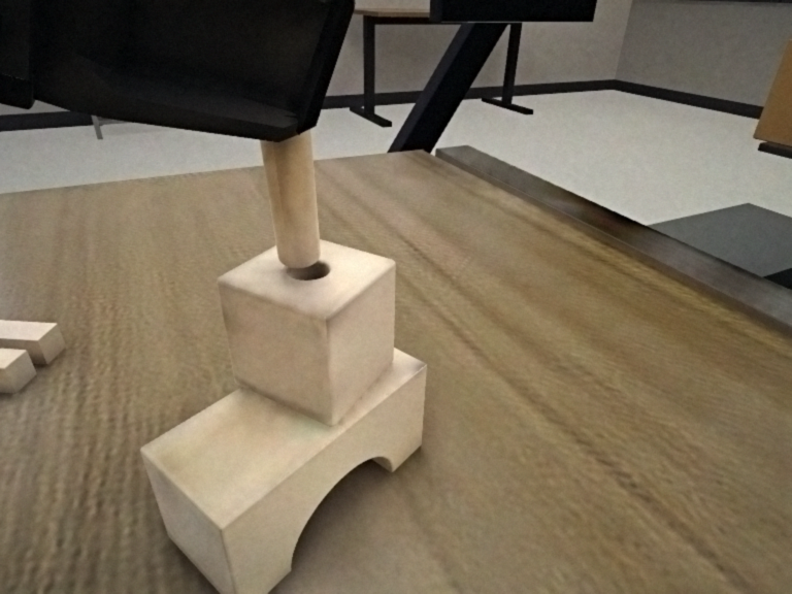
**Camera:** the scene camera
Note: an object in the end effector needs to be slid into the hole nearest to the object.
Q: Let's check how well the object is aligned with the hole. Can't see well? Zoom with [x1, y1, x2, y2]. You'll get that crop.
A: [130, 90, 340, 300]
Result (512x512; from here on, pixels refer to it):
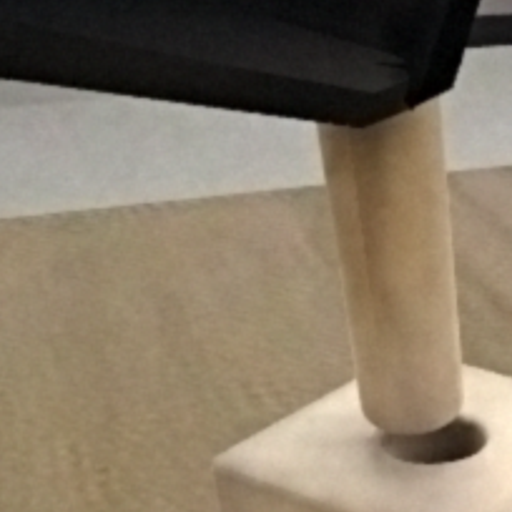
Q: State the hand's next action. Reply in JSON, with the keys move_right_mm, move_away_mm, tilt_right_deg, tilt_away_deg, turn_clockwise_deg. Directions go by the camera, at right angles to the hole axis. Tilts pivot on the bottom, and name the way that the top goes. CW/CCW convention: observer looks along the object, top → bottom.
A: {"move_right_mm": 1.8, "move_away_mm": -0.5, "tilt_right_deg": 1, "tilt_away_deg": 14, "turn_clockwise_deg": 0}
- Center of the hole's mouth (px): (435,436)
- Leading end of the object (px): (413,404)
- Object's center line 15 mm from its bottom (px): (396,264)
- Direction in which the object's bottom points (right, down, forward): [-0.04, 0.71, 0.70]
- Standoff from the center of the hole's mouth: 3 mm
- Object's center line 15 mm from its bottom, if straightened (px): (399,245)
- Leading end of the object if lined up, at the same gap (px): (433,405)
